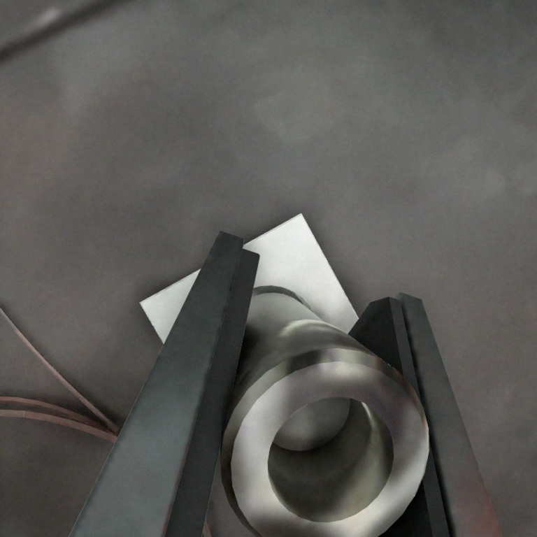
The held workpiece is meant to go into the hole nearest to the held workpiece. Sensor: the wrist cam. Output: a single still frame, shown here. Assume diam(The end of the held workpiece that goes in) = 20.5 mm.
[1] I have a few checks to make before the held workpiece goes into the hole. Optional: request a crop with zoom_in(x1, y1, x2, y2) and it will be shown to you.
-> zoom_in(130, 260, 390, 520)
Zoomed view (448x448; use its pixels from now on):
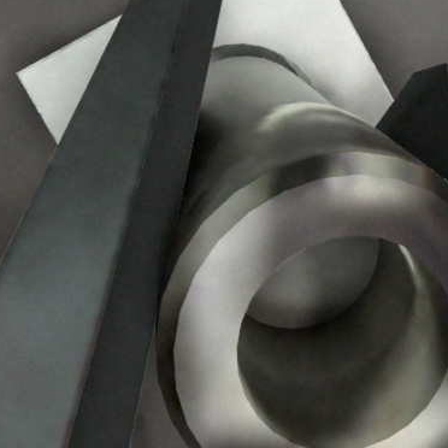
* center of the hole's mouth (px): [238, 131]
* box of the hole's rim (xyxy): [150, 44, 325, 218]
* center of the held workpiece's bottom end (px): [243, 133]
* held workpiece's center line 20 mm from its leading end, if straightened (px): [263, 177]
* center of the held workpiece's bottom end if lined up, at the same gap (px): [239, 133]
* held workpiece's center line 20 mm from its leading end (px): [273, 189]
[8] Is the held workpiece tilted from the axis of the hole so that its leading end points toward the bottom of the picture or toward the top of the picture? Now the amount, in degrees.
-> 3 degrees up
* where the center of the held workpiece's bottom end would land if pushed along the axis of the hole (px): [242, 131]
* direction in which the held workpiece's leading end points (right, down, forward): [-0.14, -0.07, 0.99]
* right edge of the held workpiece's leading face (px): [320, 131]
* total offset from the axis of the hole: 0 mm
